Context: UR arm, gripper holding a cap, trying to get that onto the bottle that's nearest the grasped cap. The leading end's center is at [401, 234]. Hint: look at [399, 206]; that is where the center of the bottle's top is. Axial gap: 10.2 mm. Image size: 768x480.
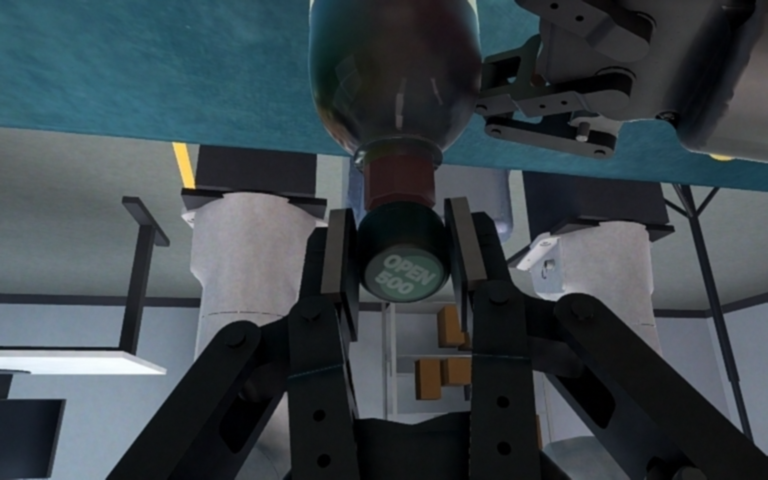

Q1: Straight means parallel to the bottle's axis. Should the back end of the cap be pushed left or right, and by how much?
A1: Left, 1.8°

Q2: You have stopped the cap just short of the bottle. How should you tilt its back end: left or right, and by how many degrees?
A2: Left, 1.8°

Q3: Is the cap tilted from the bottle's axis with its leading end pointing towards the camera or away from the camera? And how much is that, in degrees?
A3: away, 26.9°

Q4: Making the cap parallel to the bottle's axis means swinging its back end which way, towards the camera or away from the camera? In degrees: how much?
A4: away, 26.9°
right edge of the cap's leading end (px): [445, 232]
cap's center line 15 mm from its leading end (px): [403, 266]
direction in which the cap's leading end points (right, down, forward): [-0.02, -0.68, 0.74]
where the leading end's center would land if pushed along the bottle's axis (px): [400, 207]
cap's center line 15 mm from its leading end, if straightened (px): [402, 277]
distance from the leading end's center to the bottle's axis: 0.4 mm
